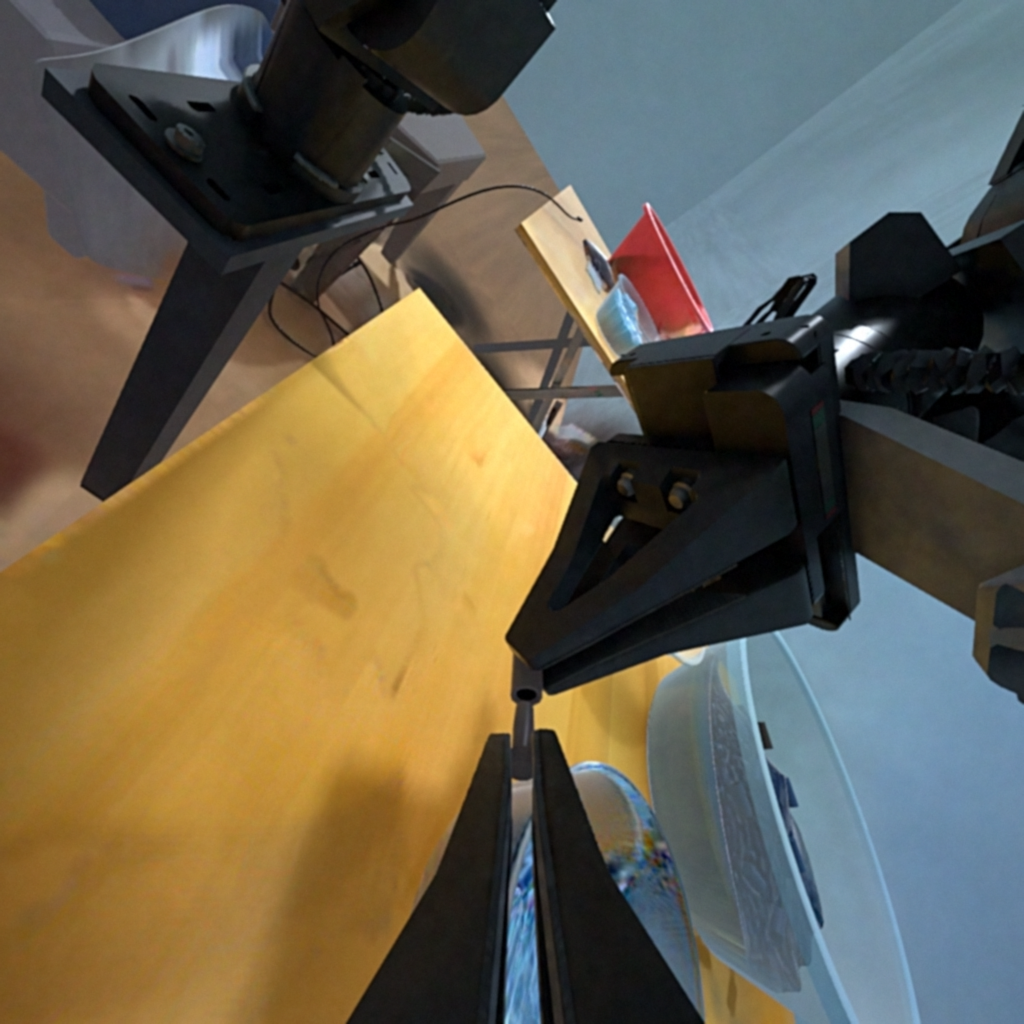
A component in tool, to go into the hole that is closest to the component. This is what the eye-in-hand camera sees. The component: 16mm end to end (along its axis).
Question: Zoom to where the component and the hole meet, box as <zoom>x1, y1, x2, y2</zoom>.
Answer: <zoom>450, 650, 630, 830</zoom>
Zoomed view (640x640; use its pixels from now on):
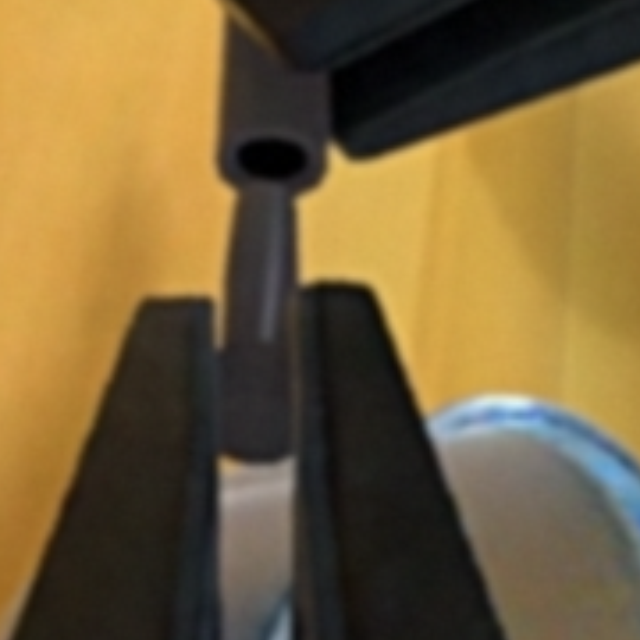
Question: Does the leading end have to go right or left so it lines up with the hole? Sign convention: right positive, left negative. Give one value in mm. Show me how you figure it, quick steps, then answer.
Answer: Leading end at (265, 206), hole at (272, 164)
Gap along the axis ≈ 6.5 mm
Pushed straight in, it lands at (268, 126)
Its miss has a component of 5.0 px left
Scale that way ≈ 13.69 px/mm
Offset = 5.0 / 13.69 = 0.4 mm
=> 0.4
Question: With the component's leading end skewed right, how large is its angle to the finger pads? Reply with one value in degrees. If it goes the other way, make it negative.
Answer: 3
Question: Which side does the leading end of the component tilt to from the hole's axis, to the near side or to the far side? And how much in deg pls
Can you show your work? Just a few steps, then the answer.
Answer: If it were straight, the component would be seen about 54° from end-on
It's seen about 49° from end-on
Its tail end leans 54 - 49 = 5° to the near side, so its leading end points to the far side
=> Far side, 5 deg
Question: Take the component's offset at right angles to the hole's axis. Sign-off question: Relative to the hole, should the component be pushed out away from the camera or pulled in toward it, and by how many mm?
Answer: Out away from the camera, 4.1 mm
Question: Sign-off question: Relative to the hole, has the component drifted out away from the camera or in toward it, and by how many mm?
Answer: In toward the camera, 4.1 mm
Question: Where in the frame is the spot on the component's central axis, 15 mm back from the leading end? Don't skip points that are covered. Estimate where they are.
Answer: (254, 414)
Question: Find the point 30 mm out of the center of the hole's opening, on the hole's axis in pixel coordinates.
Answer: (252, 623)
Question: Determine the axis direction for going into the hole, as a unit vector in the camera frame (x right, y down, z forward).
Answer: [0.07, -0.49, 0.87]
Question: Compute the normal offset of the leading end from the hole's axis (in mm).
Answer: 4.2 mm
